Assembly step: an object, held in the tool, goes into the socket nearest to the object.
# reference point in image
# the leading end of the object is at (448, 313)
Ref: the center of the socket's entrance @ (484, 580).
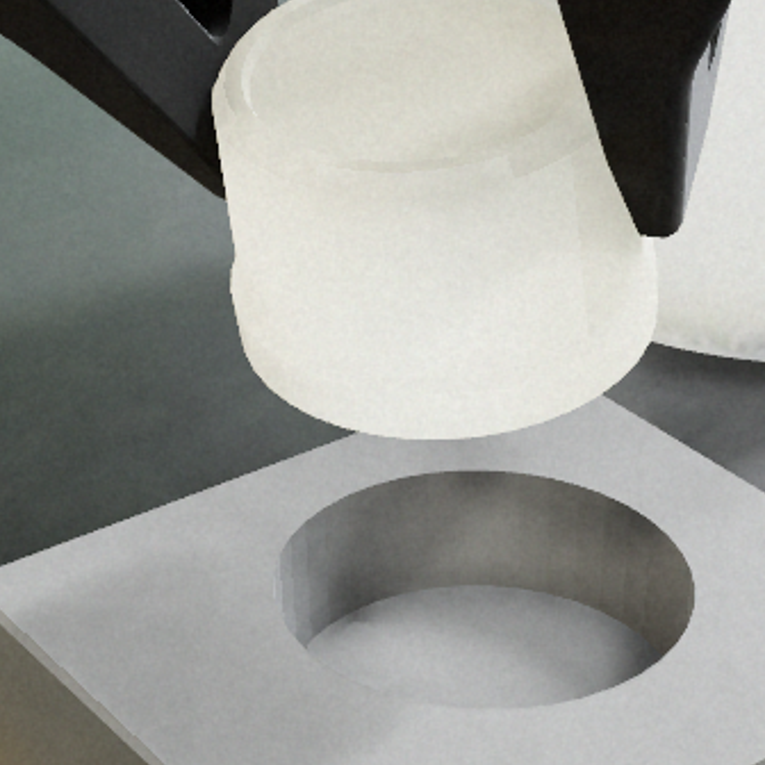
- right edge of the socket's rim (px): (697, 581)
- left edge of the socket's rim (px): (269, 579)
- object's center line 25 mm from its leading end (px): (418, 71)
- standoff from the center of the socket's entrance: 29 mm
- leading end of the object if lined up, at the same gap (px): (486, 323)
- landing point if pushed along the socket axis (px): (449, 569)

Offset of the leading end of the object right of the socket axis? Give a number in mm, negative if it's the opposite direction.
-4

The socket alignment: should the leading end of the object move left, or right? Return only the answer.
right

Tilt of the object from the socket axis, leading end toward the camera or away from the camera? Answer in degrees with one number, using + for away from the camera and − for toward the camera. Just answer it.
9

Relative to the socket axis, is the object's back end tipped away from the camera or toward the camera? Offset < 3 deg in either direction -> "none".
toward

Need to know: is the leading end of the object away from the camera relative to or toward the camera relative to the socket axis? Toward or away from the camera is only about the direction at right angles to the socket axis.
away

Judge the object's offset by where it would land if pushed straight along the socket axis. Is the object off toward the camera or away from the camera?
away from the camera

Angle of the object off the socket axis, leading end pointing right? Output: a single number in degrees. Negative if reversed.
6

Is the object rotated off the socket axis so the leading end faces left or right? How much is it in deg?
right, 6 deg
